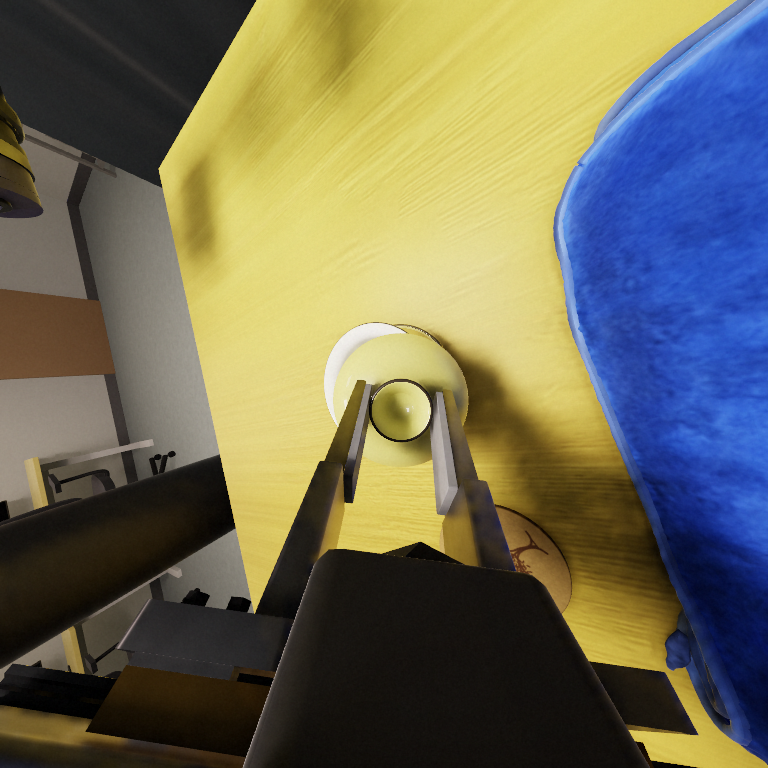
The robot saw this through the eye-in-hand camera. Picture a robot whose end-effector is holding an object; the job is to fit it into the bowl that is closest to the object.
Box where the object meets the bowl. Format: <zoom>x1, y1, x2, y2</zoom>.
<zoom>260, 230, 610, 580</zoom>
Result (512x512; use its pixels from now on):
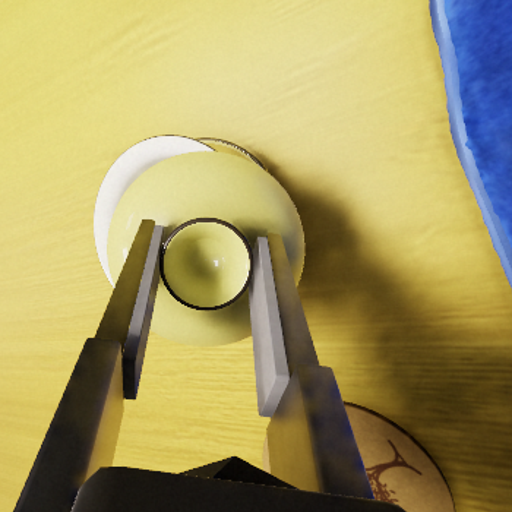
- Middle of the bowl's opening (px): (165, 233)
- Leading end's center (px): (204, 250)
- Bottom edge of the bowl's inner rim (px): (191, 322)
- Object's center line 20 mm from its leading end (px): (205, 258)
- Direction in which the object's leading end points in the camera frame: [0.05, -0.07, 1.00]
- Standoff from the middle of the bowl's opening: 18.8 mm
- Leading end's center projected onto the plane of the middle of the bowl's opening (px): (223, 242)
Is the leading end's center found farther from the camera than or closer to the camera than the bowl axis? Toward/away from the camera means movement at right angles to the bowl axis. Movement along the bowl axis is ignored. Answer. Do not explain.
Closer
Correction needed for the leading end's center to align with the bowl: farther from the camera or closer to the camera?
Farther
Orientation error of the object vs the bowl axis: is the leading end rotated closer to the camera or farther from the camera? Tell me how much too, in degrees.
27.1° farther
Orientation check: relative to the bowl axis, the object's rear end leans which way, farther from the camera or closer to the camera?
Closer
